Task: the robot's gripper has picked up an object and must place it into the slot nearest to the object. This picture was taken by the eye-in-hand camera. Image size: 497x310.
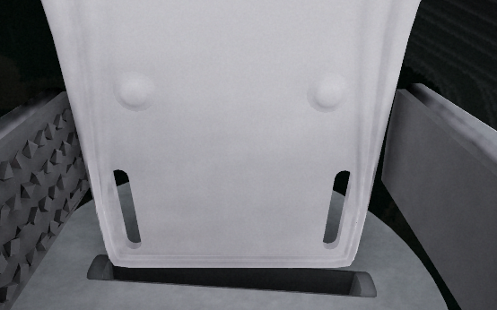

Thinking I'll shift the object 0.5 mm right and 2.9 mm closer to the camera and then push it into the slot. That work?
Not yet. Tilt the object's tail end 3 degrees right, pivoting on its leading end. Then make that move, and guide it straight in.

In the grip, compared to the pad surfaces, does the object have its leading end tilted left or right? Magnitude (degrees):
Left, 1 degree

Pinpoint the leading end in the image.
[232, 260]

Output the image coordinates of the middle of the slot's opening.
[233, 275]

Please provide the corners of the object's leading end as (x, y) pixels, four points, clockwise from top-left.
[119, 251], [344, 252], [350, 269], [113, 269]

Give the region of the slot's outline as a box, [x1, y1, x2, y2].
[100, 256, 363, 295]

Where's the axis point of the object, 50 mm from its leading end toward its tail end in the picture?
[231, 91]

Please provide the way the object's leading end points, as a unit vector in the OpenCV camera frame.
[-0.01, 0.89, 0.46]

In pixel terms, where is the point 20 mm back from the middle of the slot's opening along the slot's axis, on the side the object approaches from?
[237, 218]

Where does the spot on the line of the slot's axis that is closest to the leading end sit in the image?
[233, 268]

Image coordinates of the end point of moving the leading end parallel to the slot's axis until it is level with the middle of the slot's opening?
[231, 267]
